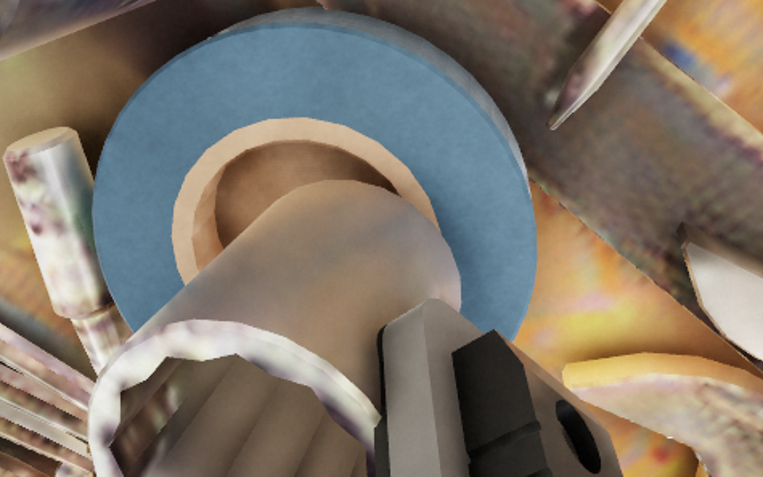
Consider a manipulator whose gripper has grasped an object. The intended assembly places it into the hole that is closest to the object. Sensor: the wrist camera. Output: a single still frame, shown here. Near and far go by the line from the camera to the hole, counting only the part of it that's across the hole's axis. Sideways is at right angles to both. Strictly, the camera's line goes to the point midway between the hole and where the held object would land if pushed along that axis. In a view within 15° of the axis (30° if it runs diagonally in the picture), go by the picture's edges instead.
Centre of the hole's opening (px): (303, 250)
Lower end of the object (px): (349, 283)
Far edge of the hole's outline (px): (267, 341)
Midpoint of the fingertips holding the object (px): (327, 473)
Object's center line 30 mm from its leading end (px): (276, 412)
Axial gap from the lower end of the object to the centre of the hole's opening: 3.8 mm
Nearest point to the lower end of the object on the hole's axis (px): (297, 262)
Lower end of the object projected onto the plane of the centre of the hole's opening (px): (354, 271)

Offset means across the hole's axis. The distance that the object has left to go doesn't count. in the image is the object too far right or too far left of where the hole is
too far right

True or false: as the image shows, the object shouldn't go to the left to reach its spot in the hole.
False

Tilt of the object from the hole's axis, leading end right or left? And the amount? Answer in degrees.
Right, 6 deg

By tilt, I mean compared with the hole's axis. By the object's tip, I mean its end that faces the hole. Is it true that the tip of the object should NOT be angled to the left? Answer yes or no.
no

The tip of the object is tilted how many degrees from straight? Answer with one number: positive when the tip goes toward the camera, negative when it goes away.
+3°

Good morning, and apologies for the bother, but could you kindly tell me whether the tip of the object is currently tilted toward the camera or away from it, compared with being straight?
Toward
